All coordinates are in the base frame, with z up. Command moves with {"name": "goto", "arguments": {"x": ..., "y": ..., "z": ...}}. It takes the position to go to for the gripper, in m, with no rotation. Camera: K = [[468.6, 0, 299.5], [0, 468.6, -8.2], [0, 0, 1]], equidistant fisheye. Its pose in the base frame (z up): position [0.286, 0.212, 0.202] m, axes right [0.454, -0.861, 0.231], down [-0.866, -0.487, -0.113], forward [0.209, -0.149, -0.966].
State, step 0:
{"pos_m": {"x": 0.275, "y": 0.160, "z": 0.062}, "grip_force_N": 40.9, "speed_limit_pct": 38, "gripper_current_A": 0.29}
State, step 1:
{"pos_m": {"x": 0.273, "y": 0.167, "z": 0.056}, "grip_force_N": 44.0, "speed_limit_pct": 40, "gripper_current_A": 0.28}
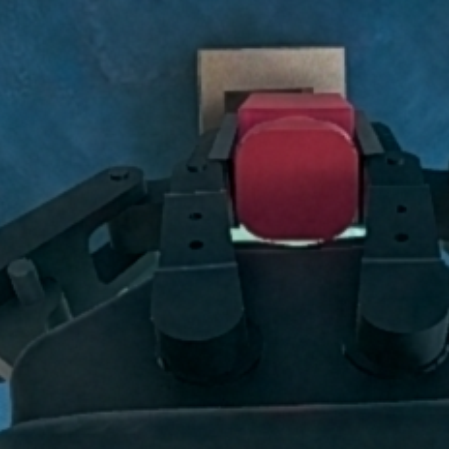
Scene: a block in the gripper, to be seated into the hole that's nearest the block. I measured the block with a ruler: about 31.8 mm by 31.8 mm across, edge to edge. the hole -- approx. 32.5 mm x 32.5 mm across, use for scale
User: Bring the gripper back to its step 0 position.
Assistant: {"name": "goto", "arguments": {"x": 0.275, "y": 0.160, "z": 0.062}}

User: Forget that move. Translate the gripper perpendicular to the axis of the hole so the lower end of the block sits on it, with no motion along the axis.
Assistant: {"name": "goto", "arguments": {"x": 0.270, "y": 0.175, "z": 0.056}}
